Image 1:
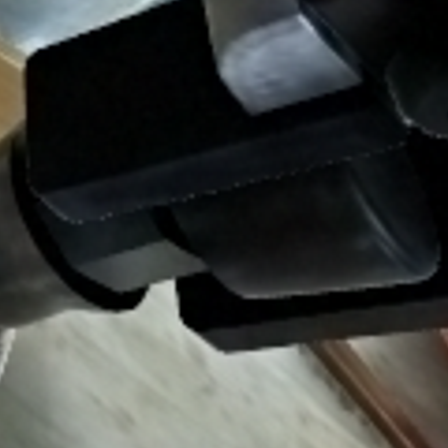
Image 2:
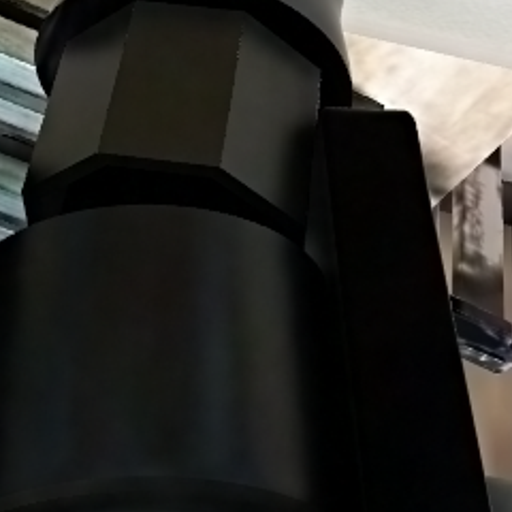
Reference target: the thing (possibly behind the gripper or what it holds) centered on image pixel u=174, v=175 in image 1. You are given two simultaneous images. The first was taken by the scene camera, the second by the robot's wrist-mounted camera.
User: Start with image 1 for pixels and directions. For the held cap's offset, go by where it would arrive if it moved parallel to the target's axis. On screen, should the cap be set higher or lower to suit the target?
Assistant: higher

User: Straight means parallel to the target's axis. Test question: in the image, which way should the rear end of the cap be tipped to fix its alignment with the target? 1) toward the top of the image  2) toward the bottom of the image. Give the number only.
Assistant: 1

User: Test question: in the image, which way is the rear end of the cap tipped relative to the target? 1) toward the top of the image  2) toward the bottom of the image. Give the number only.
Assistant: 2

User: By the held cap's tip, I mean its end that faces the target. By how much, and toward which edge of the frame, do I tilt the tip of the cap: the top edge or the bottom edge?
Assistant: 5° toward the bottom edge

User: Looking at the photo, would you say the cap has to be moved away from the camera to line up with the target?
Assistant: Yes

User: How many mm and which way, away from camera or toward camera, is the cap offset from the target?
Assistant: 1.6 mm toward the camera.

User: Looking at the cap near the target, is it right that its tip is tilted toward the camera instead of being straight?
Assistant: Yes

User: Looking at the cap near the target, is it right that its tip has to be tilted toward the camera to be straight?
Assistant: No
